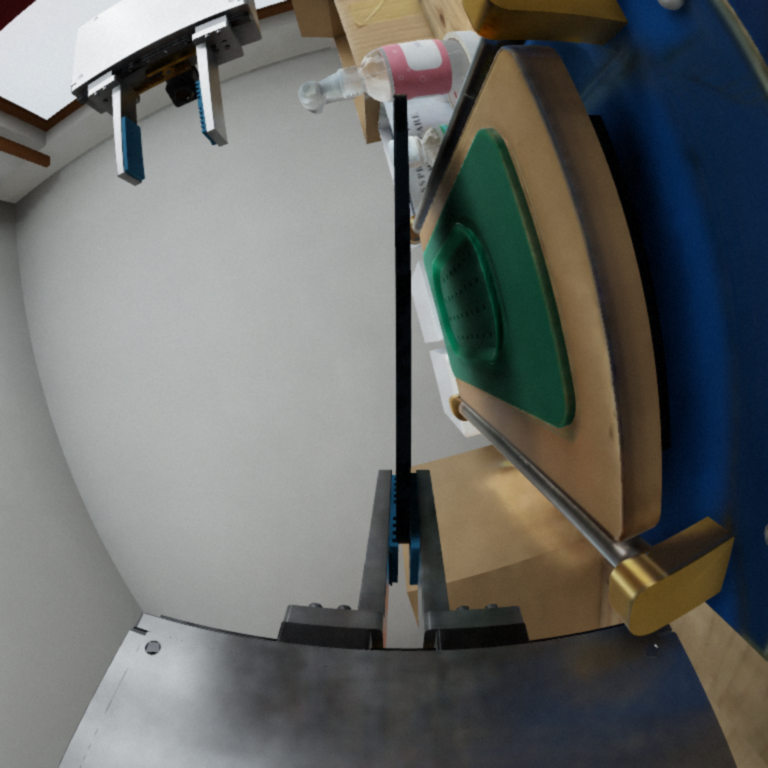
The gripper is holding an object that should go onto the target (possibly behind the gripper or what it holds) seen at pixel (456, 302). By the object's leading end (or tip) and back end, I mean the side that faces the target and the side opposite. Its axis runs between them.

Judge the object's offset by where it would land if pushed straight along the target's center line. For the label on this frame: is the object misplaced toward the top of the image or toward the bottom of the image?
Bottom
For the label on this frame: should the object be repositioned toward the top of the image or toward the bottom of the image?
Top
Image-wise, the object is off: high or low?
Low
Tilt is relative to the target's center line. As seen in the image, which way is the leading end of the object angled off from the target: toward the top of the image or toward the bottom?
bottom
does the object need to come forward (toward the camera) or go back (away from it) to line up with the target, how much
back, 15 mm
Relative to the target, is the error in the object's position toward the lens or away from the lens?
Toward the lens
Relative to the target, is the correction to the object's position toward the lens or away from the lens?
Away from the lens
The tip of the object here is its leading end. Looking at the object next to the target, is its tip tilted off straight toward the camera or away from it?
Its tip is tilted off toward the camera.
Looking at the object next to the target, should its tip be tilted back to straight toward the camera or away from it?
Its tip should be tilted back away from the camera.
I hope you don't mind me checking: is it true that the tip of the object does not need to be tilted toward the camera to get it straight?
Yes
